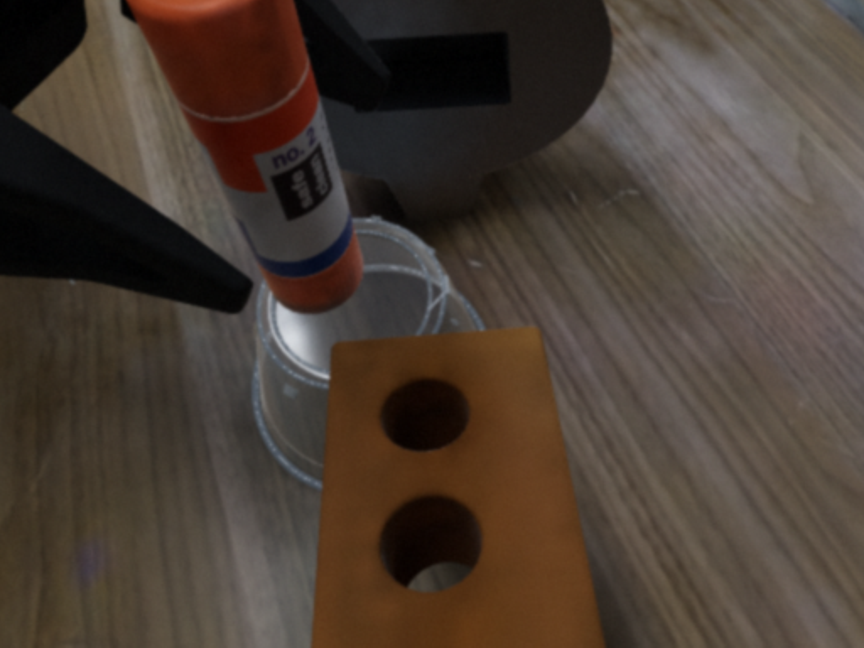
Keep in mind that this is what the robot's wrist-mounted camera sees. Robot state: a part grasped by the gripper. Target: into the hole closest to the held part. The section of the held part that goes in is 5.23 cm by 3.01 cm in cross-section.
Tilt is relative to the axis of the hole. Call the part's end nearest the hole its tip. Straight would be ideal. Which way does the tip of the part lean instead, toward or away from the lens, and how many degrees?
Away from the lens, 14.7°
